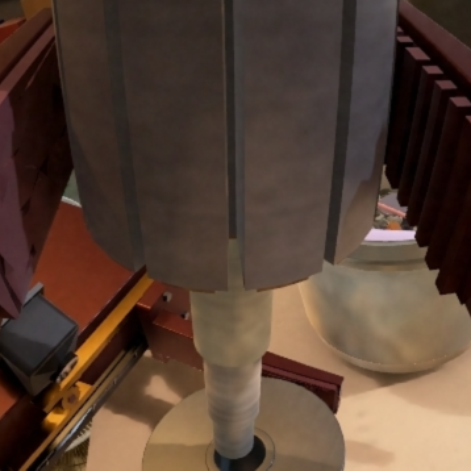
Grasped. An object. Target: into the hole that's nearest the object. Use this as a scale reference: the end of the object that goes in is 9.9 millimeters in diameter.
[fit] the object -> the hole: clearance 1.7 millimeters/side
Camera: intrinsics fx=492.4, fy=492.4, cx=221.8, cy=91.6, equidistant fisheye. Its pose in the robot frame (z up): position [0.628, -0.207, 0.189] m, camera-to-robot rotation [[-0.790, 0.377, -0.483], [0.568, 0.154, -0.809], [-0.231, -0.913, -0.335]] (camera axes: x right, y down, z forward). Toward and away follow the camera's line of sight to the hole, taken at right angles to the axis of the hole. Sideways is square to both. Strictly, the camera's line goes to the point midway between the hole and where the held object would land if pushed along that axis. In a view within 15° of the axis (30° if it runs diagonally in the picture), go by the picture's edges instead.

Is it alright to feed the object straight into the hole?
Not yet. Swing the object's rear end 11° left and 4° farther from the camera, pivoting on its lower end. Then guide it straight in.
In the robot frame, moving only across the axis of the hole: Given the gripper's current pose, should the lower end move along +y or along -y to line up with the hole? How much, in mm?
+y, 0.2 mm
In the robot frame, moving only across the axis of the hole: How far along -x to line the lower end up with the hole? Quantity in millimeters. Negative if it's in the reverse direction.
0.3
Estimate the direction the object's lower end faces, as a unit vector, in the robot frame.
[0.17, -0.12, -0.98]
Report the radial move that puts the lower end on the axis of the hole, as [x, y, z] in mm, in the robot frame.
[-0.3, 0.2, 0.0]
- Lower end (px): (233, 444)
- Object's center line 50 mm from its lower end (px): (231, 321)
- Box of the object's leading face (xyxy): [214, 429, 253, 460]
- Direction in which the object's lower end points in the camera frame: [0.02, 0.94, 0.35]
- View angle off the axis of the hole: 30°
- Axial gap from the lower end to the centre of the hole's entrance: 5.7 mm
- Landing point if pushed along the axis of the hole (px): (238, 453)
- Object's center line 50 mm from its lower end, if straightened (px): (177, 324)
